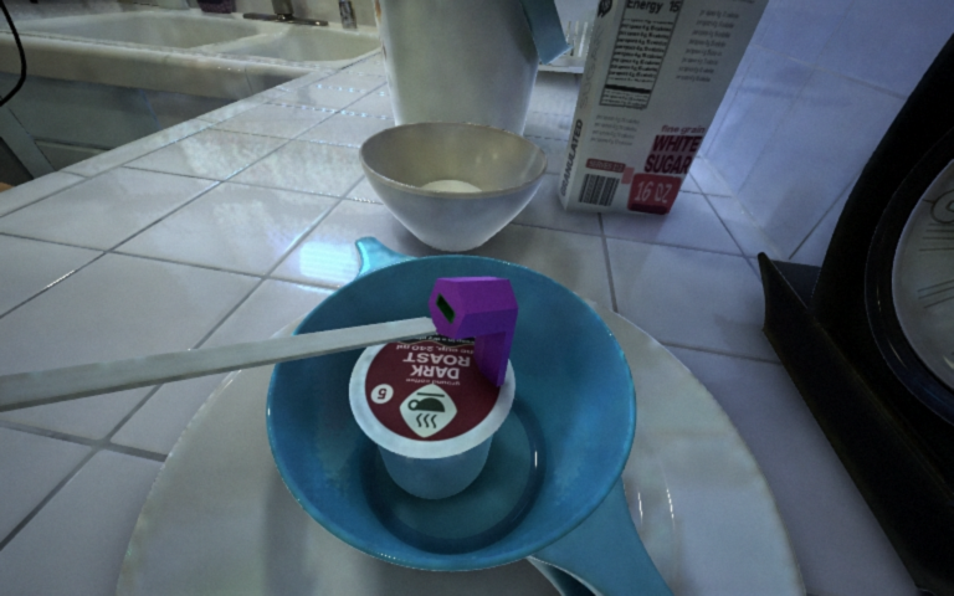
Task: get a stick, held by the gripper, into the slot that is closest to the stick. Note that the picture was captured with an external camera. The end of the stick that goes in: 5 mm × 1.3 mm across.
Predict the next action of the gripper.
Move the stick 3.5 mm up in the image and 1.5 mm away from the camera. Then slide it straight in.
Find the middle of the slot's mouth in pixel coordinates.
[445, 308]
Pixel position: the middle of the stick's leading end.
[432, 325]
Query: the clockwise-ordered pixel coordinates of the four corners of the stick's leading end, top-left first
[427, 316], [438, 330], [436, 335], [426, 320]
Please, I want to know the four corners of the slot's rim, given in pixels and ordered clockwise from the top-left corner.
[440, 294], [454, 312], [450, 322], [436, 304]
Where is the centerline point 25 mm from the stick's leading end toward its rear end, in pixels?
[309, 343]
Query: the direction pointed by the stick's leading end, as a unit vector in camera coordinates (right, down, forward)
[0.77, -0.08, 0.63]
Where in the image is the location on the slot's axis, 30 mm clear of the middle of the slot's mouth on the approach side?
[304, 321]
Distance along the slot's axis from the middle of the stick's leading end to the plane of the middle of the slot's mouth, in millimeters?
4.9 mm
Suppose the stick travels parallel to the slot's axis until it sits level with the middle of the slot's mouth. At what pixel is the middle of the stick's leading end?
[450, 323]
